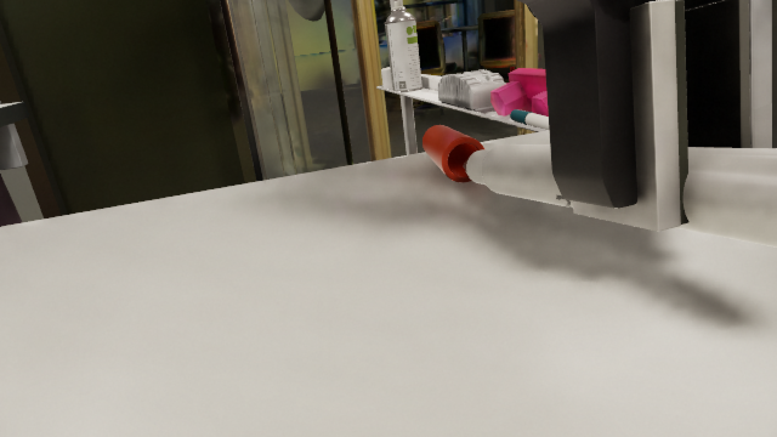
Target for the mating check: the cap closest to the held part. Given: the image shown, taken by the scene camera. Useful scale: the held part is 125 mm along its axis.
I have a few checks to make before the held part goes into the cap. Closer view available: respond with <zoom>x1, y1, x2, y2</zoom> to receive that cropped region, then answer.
<zoom>390, 110, 520, 240</zoom>
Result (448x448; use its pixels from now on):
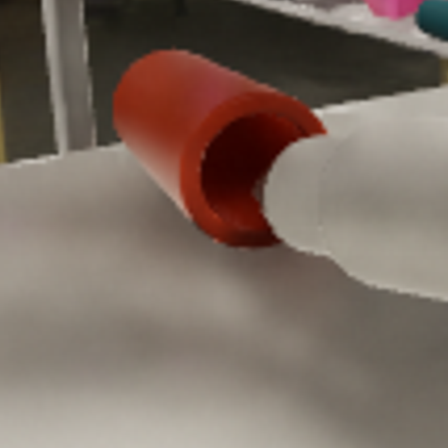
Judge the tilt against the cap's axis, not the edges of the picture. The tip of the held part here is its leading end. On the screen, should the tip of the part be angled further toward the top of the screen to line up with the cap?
Yes
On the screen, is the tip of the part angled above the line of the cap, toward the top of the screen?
No
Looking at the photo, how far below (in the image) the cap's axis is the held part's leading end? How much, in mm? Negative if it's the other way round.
1.5
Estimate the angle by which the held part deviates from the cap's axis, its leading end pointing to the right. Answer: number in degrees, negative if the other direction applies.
-9
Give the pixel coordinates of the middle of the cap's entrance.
(258, 172)
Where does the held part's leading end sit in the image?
(257, 188)
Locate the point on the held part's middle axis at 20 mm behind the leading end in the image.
(356, 198)
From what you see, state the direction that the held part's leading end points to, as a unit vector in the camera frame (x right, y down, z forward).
[-0.31, -0.15, 0.94]
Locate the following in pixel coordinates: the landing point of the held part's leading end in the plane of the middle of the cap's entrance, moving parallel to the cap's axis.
(256, 187)
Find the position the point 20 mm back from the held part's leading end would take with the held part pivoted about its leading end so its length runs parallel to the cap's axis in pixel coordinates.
(324, 238)
